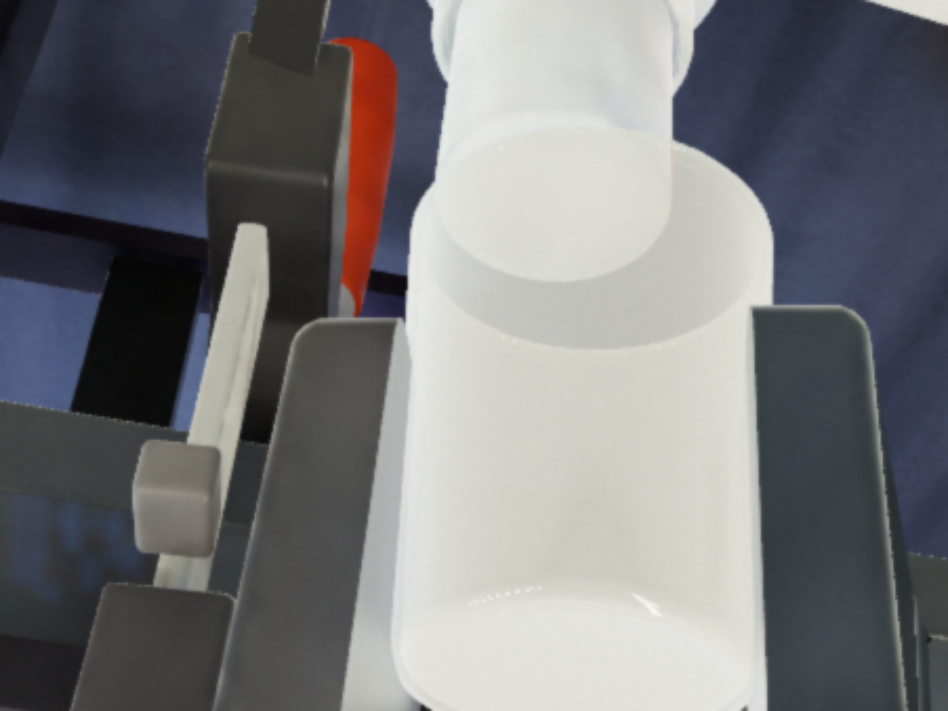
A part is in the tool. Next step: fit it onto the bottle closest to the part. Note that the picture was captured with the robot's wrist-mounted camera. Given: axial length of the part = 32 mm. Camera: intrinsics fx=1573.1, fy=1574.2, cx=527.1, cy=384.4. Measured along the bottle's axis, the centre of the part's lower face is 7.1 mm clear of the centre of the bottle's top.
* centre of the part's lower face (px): [590, 250]
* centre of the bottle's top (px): [551, 205]
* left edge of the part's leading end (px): [411, 242]
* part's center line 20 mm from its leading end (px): [581, 506]
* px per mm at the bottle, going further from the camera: 9.9
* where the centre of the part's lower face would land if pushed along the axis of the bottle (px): [593, 178]
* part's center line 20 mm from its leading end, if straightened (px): [582, 490]
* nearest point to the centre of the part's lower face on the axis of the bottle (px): [547, 277]

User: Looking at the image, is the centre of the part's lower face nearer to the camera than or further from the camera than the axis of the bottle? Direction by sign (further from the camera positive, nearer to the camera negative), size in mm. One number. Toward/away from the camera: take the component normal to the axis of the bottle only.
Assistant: -3

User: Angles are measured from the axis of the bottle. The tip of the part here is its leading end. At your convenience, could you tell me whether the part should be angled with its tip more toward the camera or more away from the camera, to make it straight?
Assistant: Away

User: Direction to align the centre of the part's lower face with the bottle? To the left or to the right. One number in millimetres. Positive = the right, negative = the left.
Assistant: -3

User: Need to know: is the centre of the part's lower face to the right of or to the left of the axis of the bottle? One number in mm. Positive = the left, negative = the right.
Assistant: -3
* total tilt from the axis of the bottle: 5°
